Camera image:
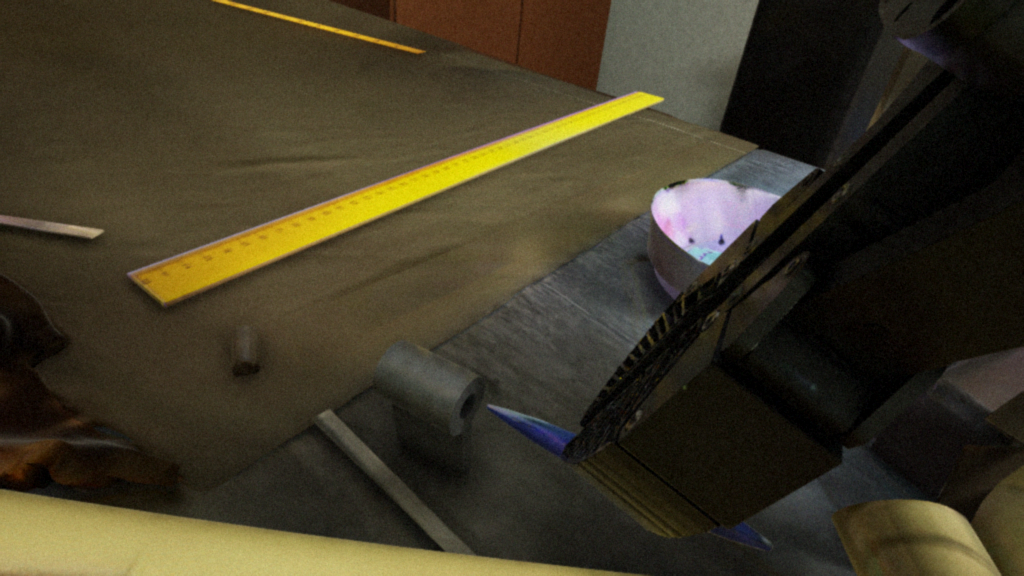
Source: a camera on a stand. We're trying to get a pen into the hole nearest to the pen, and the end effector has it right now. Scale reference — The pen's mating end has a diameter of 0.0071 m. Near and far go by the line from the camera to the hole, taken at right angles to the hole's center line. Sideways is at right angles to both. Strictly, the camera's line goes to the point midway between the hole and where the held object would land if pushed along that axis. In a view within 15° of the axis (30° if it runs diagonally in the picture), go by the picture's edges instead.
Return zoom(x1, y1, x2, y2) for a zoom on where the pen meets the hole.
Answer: zoom(410, 340, 540, 470)
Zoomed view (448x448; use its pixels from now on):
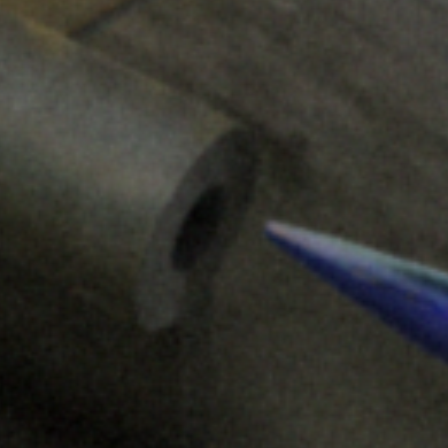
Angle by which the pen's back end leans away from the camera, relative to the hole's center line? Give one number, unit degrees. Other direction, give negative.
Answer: 4
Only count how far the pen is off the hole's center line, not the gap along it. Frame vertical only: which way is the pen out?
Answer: Toward the top
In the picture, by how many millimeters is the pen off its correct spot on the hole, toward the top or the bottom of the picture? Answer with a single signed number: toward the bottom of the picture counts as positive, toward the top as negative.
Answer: -3 mm
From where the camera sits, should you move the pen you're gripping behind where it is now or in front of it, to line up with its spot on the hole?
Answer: Behind
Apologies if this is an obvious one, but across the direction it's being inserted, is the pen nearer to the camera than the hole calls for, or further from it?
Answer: nearer
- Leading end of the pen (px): [266, 227]
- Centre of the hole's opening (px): [199, 228]
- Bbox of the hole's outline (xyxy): [171, 183, 226, 273]
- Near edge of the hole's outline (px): [183, 220]
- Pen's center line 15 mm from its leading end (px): [415, 302]
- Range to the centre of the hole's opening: 18.3 cm
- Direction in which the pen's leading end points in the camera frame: [-0.88, -0.37, 0.31]
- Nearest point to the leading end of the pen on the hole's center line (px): [258, 259]
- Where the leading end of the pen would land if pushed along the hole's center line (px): [206, 197]
